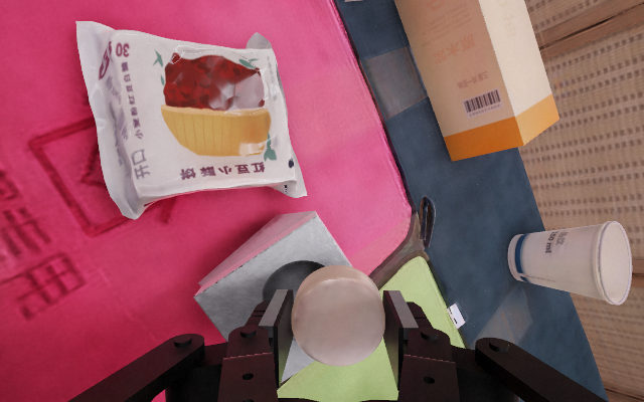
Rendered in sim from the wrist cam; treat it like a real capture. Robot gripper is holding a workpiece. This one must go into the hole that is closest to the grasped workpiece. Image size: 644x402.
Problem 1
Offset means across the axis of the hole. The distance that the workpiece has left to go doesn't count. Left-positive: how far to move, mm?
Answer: 16.2 mm
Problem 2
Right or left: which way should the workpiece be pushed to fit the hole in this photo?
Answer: It should be pushed to the left.
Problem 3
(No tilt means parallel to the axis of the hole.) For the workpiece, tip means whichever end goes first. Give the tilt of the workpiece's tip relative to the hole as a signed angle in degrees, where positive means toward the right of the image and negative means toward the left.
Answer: +7°
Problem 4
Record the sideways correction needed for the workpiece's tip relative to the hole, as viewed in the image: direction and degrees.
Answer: Left, 7°
